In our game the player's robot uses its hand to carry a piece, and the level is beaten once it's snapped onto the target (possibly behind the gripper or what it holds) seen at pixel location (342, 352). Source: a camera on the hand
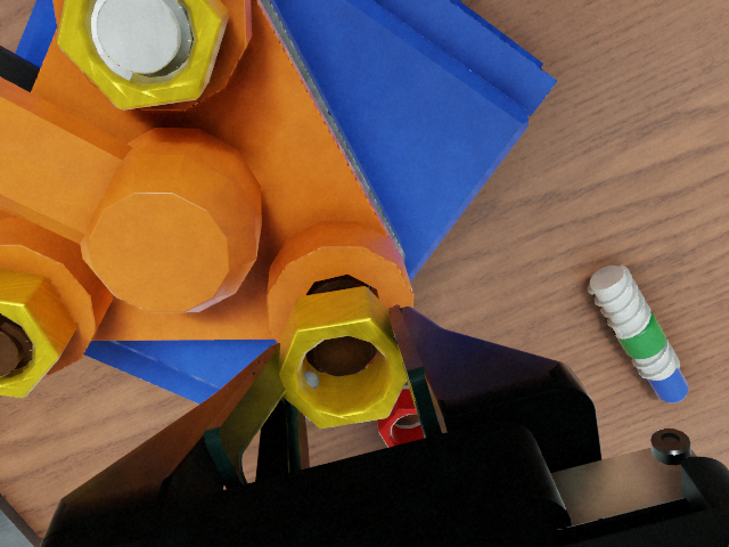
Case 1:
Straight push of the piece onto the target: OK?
No. Move the piece 5.3 mm further from the camera. Then guide it straight on.
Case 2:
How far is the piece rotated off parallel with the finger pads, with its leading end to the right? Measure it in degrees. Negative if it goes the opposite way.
0
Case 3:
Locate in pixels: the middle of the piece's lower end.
[341, 340]
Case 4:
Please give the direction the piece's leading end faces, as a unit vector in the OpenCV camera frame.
[-0.07, -0.45, 0.89]
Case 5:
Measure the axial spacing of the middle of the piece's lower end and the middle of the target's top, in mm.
1.8
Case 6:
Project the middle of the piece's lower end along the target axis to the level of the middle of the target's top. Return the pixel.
[340, 336]
